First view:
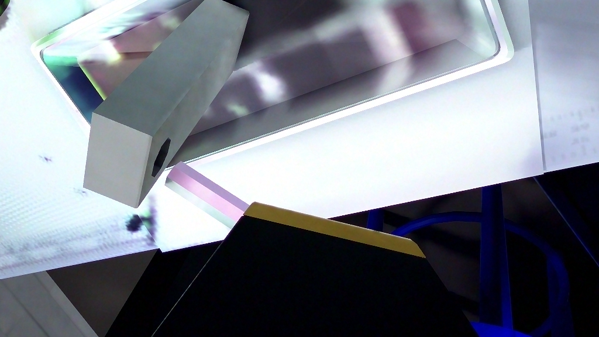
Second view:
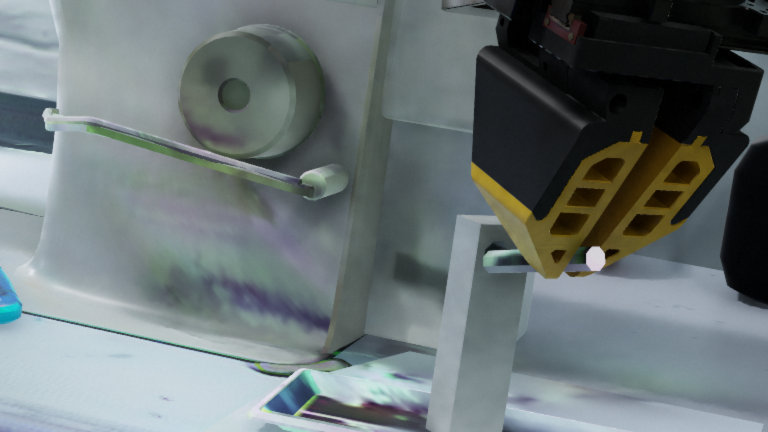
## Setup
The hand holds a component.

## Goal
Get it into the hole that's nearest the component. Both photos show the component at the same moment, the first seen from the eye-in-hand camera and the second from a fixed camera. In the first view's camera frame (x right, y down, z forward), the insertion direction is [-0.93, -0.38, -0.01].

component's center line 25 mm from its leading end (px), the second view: (537, 260)
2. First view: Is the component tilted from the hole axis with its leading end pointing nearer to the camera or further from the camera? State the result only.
further
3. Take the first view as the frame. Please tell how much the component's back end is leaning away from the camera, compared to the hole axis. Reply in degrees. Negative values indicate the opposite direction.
-11
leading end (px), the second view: (492, 261)
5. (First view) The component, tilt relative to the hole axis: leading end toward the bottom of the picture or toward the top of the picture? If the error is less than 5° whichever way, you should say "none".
up
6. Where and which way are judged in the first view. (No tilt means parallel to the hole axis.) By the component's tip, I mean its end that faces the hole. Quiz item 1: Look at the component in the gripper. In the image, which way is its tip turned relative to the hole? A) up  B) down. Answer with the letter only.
A
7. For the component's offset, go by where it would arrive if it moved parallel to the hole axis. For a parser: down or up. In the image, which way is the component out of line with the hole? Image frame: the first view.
down
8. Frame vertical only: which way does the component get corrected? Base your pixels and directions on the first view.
Toward the top
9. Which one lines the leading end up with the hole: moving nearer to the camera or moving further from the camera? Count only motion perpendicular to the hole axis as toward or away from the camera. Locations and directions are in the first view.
nearer
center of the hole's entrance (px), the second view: (496, 256)
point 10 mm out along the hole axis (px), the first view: (198, 172)
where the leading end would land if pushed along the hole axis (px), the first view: (160, 168)
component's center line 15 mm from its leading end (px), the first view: (222, 205)
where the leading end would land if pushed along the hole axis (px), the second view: (485, 259)
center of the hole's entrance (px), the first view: (161, 157)
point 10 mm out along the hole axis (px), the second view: (514, 263)
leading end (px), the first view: (174, 174)
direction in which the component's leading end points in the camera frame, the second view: [-0.52, 0.04, 0.85]
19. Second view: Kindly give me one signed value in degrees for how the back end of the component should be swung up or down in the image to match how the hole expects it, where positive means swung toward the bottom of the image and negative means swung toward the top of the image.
+14°
